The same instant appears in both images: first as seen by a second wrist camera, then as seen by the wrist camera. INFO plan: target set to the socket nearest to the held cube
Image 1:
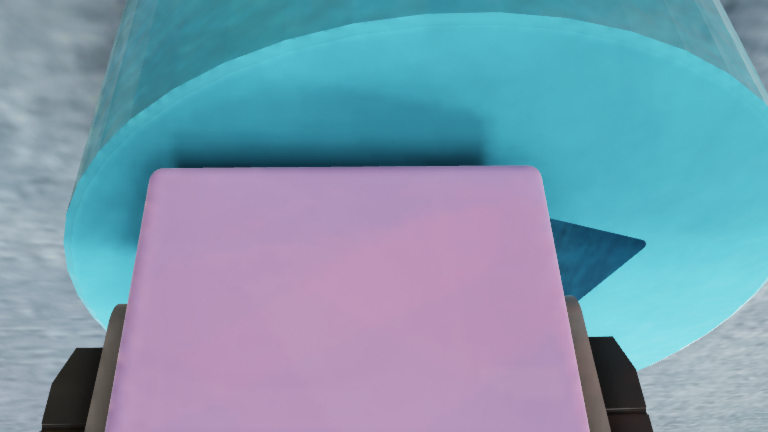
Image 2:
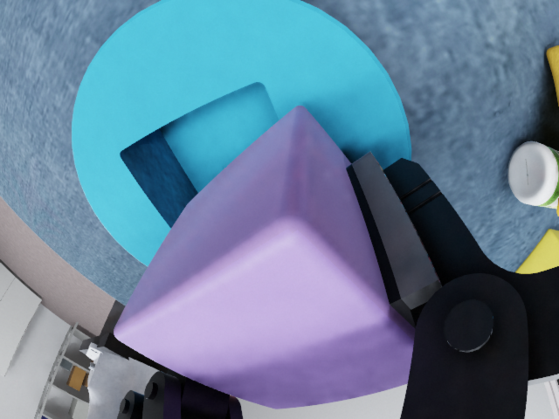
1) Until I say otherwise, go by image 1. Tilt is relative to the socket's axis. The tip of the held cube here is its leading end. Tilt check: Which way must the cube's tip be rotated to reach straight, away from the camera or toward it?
The tip must be rotated 3.9° away from the camera.

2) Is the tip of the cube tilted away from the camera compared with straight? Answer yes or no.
no

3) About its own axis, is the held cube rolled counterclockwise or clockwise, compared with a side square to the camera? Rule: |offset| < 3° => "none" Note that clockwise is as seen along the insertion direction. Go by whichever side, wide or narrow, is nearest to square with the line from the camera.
none

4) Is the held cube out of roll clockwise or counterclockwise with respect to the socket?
counterclockwise

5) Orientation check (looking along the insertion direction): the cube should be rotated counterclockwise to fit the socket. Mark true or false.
False

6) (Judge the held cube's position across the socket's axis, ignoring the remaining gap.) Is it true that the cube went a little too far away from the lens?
No

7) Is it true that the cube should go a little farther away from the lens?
Yes

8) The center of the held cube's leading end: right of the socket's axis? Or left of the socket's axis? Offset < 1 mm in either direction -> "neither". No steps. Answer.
left

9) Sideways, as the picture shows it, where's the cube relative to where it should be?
Too far left
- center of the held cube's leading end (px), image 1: (349, 260)
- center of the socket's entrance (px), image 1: (430, 297)
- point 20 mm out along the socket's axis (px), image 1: (440, 400)
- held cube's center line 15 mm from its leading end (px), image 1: (350, 350)
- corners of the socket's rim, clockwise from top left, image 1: (344, 170), (651, 241), (484, 376), (246, 343)
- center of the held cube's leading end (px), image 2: (293, 215)
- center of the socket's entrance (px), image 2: (219, 194)
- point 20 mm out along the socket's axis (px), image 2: (203, 235)
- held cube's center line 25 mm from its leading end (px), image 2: (288, 274)
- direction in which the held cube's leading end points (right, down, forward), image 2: [0.09, -0.56, 0.82]
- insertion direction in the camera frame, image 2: [0.05, -0.61, 0.79]
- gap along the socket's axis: 4.4 mm
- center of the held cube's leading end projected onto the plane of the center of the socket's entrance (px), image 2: (293, 207)
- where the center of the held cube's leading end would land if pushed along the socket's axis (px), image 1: (349, 237)

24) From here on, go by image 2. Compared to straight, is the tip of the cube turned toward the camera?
No

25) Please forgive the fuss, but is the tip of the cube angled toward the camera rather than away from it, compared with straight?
No
